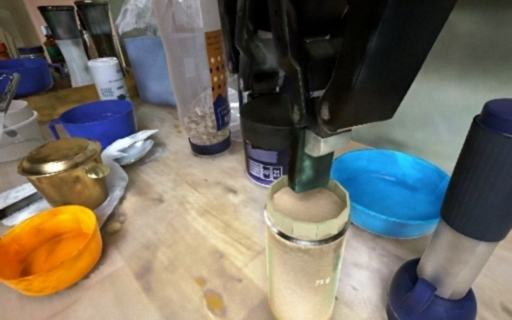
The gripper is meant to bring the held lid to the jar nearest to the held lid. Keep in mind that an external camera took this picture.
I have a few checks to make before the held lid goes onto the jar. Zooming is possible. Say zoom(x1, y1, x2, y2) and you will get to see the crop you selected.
zoom(180, 50, 400, 270)
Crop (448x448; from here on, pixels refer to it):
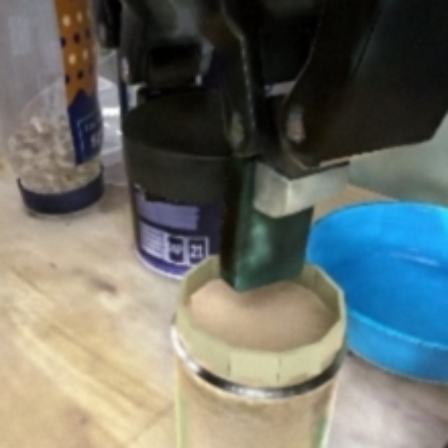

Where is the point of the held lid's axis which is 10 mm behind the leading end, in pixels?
[213, 129]

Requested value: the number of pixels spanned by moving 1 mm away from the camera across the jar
2.4

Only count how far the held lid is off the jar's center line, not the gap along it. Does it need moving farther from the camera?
No.

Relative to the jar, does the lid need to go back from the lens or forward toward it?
Forward toward the lens, 24.5 mm.

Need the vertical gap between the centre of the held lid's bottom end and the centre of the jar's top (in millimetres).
26.6

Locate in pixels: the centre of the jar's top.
[259, 295]

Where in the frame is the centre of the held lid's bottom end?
[211, 162]

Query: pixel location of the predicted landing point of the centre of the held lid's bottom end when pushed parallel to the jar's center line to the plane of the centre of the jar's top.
[210, 241]

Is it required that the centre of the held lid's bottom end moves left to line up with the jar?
No

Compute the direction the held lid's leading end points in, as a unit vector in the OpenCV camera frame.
[0.03, 0.85, 0.53]

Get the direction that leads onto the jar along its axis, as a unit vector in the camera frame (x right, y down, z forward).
[0.04, 0.85, 0.53]

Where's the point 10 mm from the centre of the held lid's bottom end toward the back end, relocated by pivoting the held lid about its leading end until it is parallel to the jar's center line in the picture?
[212, 129]
